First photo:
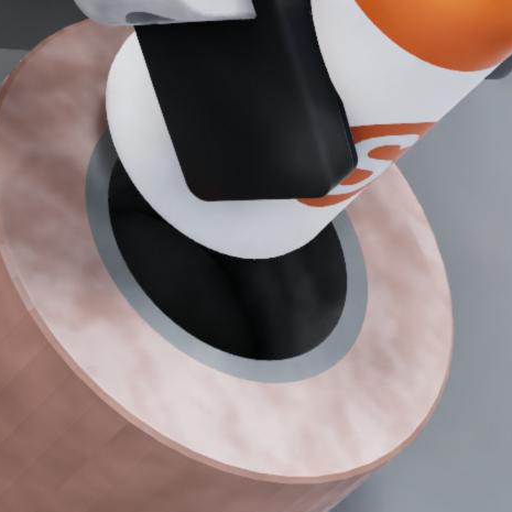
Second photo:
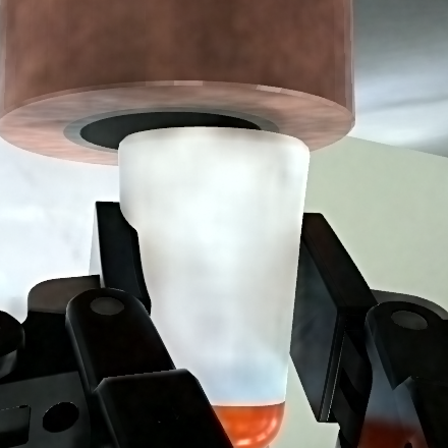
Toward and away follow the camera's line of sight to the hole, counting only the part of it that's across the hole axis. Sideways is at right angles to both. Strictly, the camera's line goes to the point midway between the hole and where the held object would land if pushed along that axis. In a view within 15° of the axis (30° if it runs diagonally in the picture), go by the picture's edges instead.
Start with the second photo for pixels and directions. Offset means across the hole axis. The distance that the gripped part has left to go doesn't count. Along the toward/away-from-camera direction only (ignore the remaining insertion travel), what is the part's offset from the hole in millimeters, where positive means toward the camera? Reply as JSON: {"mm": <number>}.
{"mm": 9.1}
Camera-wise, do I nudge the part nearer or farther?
farther
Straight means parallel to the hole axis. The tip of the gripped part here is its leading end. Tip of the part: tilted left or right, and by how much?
Right by 2°
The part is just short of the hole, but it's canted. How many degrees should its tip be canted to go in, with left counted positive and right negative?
+2°
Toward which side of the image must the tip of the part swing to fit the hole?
Left
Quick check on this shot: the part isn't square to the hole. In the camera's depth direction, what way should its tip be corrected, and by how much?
Away from the camera, 4°
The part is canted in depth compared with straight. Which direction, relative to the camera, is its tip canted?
Toward the camera
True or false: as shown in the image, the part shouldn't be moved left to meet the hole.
False
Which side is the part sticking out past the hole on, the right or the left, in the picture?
right
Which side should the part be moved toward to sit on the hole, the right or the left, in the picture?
left
